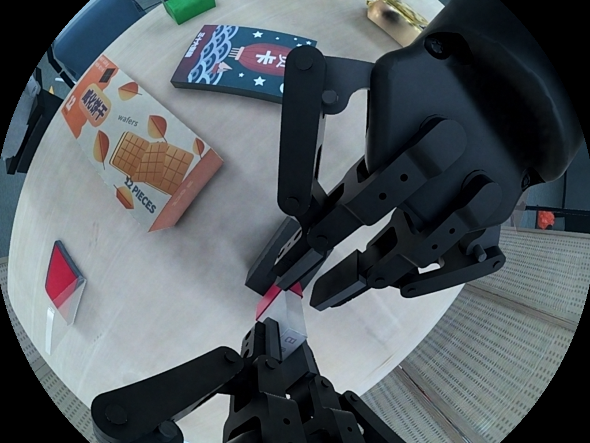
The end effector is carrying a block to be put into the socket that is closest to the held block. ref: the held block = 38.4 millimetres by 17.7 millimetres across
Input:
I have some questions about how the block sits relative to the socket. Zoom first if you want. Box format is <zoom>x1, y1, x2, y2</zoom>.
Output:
<zoom>190, 230, 380, 420</zoom>
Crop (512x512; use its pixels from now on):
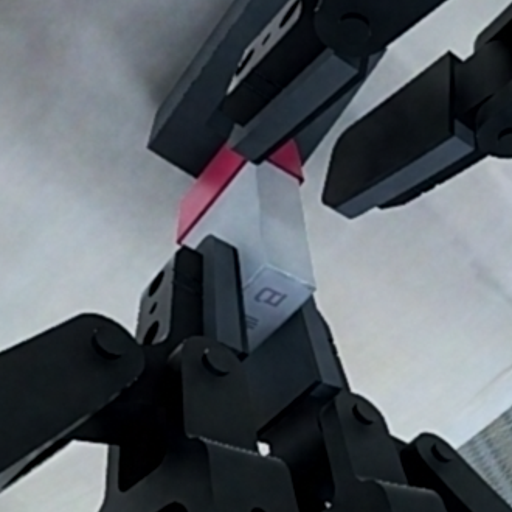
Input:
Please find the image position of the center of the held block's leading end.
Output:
[236, 173]
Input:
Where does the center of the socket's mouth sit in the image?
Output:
[270, 89]
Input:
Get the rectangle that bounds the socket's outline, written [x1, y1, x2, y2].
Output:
[203, 15, 336, 159]
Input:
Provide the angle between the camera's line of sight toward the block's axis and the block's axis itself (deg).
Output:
31
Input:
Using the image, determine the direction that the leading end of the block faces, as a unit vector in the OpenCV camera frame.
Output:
[-0.10, -0.18, 0.98]
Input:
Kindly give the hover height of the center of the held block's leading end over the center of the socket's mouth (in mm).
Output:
5.1
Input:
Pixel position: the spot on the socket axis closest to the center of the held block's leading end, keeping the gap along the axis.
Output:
[272, 94]
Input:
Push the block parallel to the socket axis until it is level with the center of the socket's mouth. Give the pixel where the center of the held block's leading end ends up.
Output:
[235, 167]
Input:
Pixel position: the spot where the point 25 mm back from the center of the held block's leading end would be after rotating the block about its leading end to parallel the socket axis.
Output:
[241, 210]
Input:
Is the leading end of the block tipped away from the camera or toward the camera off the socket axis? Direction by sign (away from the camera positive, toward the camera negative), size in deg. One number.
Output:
-6
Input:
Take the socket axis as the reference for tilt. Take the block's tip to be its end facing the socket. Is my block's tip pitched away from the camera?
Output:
No.
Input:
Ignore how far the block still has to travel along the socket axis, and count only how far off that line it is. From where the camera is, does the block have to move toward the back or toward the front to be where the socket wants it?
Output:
front
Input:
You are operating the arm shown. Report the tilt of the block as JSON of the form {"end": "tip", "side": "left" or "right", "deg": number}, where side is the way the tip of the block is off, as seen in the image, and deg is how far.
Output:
{"end": "tip", "side": "right", "deg": 3}
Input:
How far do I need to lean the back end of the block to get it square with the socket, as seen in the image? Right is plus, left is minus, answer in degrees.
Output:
3°
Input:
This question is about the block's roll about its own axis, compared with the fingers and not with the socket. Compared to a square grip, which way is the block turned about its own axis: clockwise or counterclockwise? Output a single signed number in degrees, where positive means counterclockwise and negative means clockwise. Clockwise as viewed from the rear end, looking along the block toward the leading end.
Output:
0
